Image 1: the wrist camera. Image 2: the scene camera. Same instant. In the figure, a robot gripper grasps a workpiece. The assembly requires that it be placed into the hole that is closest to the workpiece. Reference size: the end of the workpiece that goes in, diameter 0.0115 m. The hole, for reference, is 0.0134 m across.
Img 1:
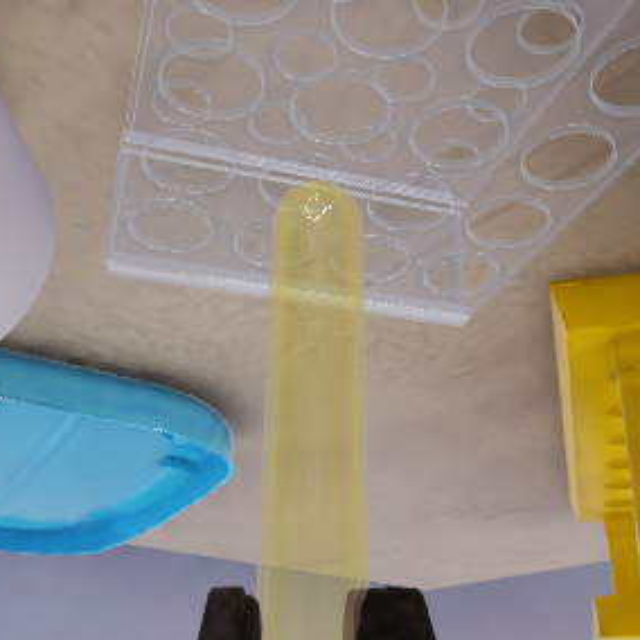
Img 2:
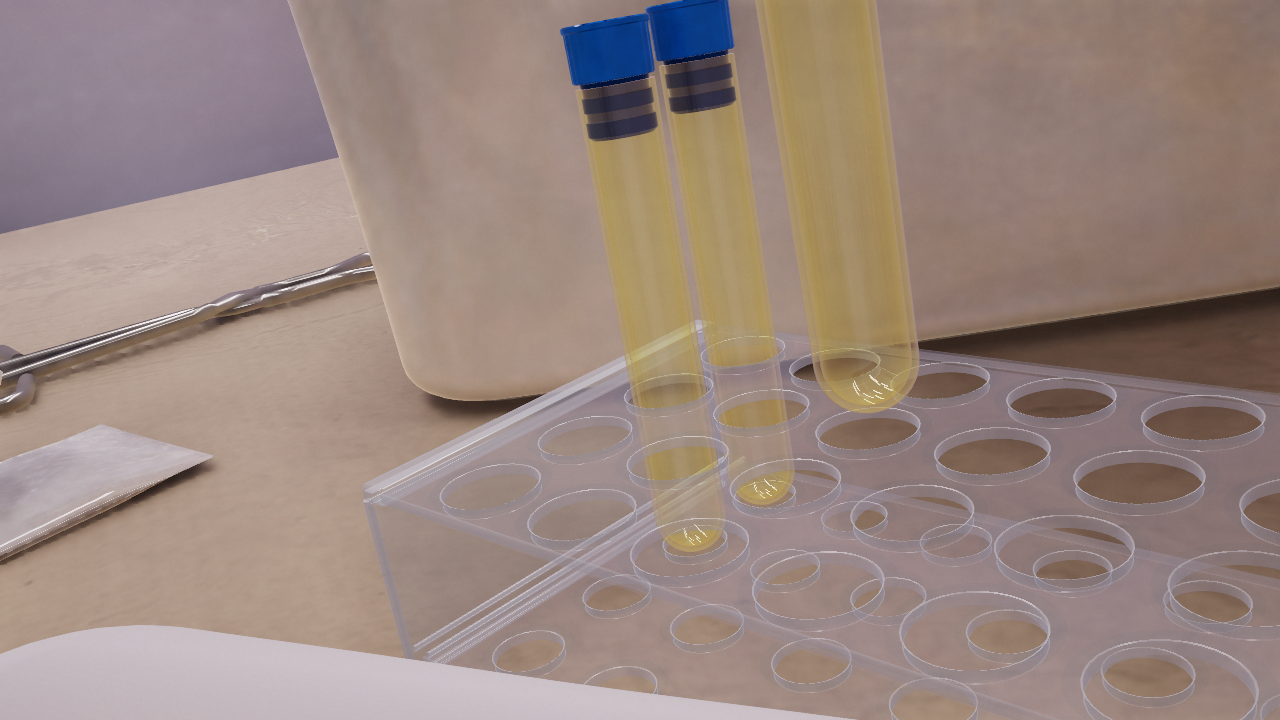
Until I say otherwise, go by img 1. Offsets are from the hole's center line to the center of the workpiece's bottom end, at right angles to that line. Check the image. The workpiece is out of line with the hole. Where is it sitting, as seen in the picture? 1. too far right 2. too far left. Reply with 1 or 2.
2

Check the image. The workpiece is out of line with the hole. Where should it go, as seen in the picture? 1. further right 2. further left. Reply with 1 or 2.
1

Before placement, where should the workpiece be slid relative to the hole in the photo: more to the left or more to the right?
It should be slid more to the right.

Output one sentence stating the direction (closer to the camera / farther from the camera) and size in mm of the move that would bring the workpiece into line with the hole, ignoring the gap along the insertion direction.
Move it 2 mm farther from the camera.
